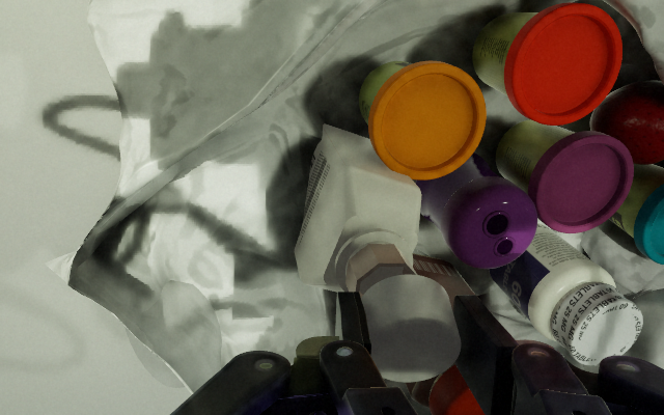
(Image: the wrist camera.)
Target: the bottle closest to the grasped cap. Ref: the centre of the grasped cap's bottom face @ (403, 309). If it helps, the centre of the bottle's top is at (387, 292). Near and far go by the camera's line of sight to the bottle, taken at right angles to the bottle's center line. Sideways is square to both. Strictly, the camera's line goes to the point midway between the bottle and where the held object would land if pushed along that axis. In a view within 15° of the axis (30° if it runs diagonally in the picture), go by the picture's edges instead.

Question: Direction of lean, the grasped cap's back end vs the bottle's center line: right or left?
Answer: Left
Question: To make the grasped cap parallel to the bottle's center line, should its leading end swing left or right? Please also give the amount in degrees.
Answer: 12° left
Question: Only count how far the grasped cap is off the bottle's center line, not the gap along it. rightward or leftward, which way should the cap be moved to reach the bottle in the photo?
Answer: leftward
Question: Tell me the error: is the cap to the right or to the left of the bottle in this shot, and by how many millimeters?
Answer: To the right, 2.4 millimeters
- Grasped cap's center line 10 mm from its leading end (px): (408, 332)
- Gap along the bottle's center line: 10.9 mm
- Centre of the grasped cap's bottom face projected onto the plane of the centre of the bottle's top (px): (394, 290)
